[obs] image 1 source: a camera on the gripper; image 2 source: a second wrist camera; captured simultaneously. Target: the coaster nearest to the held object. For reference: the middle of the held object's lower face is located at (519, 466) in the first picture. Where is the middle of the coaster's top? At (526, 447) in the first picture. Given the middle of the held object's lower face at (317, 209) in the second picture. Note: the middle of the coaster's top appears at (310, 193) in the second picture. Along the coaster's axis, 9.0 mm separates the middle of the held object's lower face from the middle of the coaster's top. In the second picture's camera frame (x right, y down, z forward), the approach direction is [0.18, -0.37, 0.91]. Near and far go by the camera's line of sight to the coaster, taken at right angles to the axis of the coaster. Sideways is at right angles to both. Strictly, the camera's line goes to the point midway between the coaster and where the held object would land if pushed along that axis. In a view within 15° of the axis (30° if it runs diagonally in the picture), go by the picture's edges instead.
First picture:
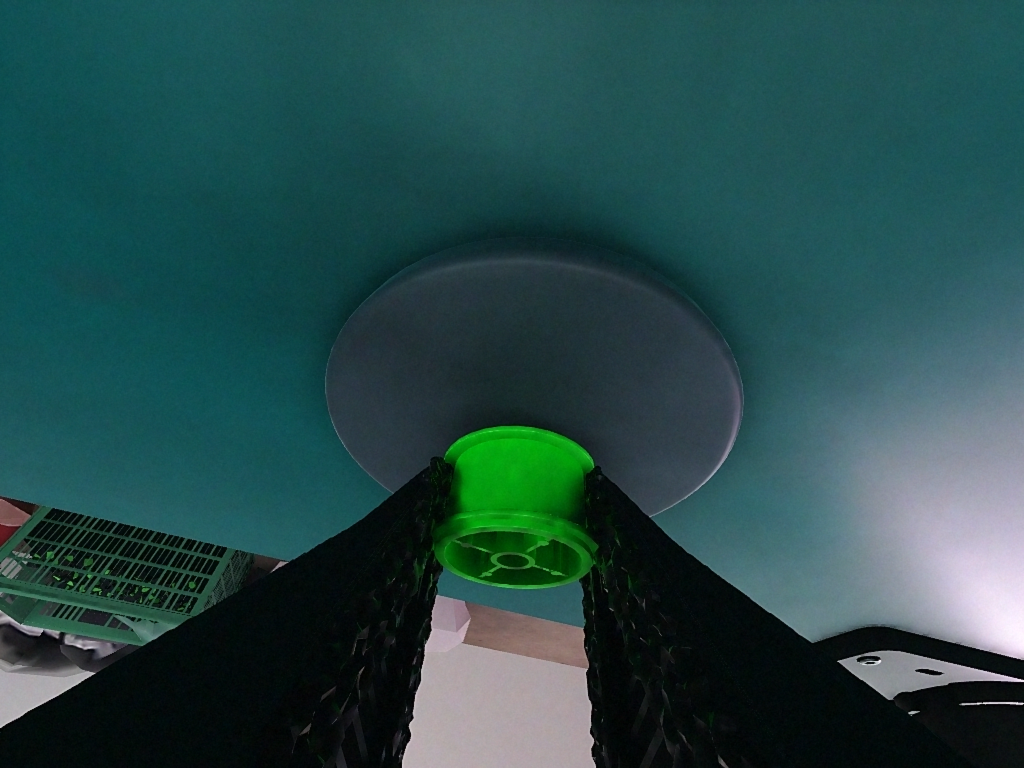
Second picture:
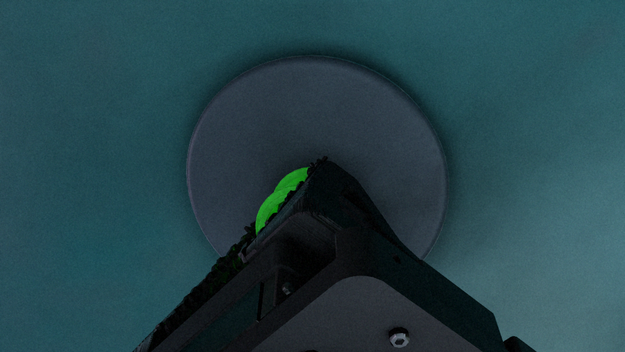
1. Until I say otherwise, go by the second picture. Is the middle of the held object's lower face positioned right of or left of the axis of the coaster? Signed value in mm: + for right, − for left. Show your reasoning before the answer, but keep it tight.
Leading end at (317, 209), coaster at (310, 193)
Gap along the axis ≈ 9.0 mm
Pushed straight on, it lands at (321, 199)
Its miss has a component of 12.4 px right
Scale that way ≈ 2.63 px/mm
Offset = 12.4 / 2.63 = 4.7 mm
Answer: 4.7

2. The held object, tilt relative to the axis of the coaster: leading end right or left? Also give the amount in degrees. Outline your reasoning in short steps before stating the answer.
Leading end at (317, 209)
10 mm back along its center line: (311, 221)
If it were straight, that would be at (312, 221)
The difference has a component of 1.6 px left
At about 2.86 px/mm, that's 1.6 / 2.86 = 0.6 mm
Its back end leans asin(0.6 / 10) = 3° that way, so its leading end points right
Answer: Right, 3°
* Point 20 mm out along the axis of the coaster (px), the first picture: (521, 520)
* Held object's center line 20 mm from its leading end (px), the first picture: (513, 552)
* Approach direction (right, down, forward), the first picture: [0.08, -0.69, 0.72]
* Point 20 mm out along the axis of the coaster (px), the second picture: (300, 216)
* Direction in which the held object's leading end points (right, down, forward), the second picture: [0.23, -0.34, 0.91]
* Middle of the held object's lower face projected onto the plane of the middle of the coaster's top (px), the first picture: (521, 435)
